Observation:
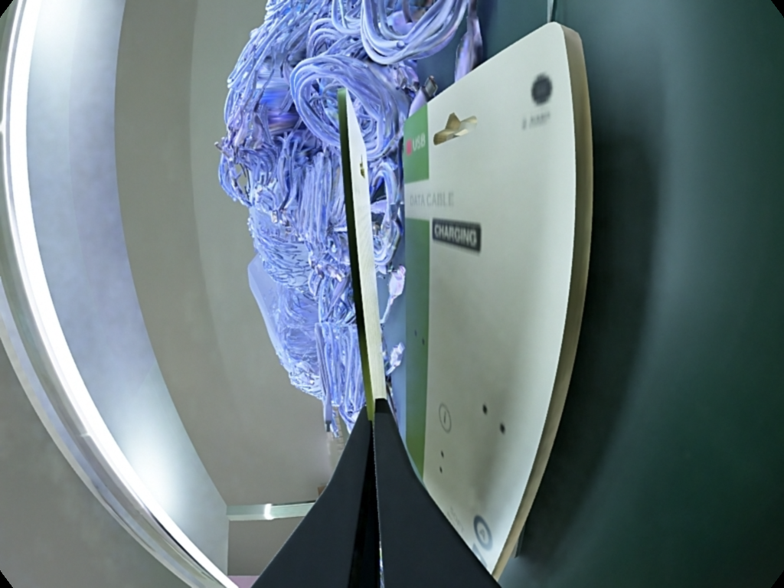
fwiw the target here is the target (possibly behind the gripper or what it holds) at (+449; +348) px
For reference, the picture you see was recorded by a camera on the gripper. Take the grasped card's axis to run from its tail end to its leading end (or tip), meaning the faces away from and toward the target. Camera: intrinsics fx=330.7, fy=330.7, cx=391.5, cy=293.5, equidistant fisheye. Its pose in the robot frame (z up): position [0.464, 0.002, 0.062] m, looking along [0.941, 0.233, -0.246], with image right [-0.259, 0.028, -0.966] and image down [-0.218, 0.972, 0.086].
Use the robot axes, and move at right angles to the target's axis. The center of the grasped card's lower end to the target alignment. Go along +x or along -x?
-x

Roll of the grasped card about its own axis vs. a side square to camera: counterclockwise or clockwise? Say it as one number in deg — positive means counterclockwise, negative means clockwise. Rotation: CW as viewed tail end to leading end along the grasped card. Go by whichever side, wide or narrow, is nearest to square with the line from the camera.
-25.9

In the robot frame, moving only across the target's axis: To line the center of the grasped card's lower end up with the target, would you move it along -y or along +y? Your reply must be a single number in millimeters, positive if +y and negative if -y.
-12.0

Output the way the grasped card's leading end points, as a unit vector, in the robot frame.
[-0.23, -0.04, -0.97]

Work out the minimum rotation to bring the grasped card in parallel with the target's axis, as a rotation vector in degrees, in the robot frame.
[3, -13, 0]

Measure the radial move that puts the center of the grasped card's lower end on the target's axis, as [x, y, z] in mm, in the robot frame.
[-26.3, -12.0, 0.0]

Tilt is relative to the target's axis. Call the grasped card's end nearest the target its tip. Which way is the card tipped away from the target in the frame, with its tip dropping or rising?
dropping

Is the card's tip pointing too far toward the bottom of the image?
Yes

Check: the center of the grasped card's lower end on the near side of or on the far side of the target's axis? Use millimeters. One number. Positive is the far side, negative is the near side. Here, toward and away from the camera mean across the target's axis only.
28.9

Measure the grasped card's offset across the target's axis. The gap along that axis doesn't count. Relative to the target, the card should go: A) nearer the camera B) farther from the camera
A

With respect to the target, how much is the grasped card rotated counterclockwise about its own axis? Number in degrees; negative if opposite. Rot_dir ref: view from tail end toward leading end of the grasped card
0.9

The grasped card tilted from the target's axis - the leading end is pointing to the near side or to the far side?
near side

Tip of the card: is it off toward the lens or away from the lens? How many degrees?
Toward the lens, 13.3°
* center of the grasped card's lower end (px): (378, 358)
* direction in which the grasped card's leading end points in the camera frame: [1.00, -0.08, 0.01]
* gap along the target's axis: 19.7 mm
